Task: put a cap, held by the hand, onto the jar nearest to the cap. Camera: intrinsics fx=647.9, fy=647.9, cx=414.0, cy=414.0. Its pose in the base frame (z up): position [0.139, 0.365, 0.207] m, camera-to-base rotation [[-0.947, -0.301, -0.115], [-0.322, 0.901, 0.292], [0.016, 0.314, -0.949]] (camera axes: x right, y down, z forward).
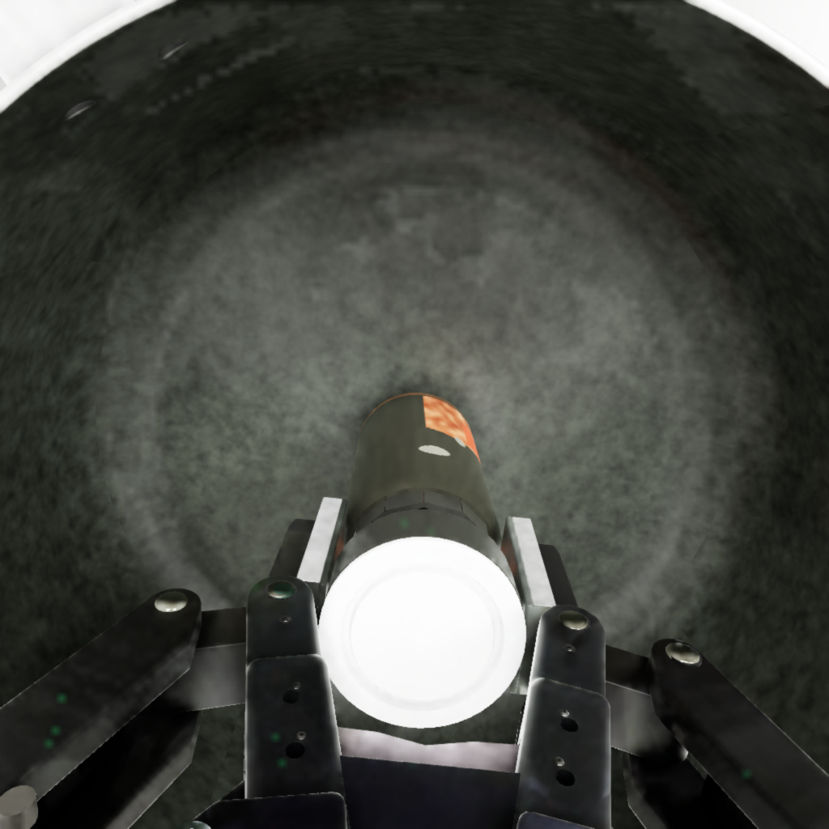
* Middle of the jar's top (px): [421, 570]
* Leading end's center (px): [421, 596]
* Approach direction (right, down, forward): [-0.02, -0.31, 0.95]
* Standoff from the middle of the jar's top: 10.3 mm
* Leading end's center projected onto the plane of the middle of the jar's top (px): [420, 571]

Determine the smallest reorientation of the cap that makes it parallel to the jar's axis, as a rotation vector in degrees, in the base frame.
[-5, -3, 0]

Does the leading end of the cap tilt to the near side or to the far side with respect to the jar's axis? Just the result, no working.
Far side

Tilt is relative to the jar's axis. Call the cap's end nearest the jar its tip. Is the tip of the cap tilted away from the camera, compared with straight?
Yes

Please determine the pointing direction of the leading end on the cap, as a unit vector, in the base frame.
[-0.05, 0.09, -0.99]

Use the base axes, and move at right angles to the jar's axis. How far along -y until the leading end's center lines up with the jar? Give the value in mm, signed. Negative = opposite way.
0.3

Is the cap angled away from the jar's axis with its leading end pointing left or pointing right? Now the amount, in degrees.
1° right

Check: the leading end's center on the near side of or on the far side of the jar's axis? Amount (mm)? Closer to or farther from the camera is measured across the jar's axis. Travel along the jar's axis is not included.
0.2 mm to the far side

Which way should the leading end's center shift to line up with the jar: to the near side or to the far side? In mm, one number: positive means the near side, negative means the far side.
0.2
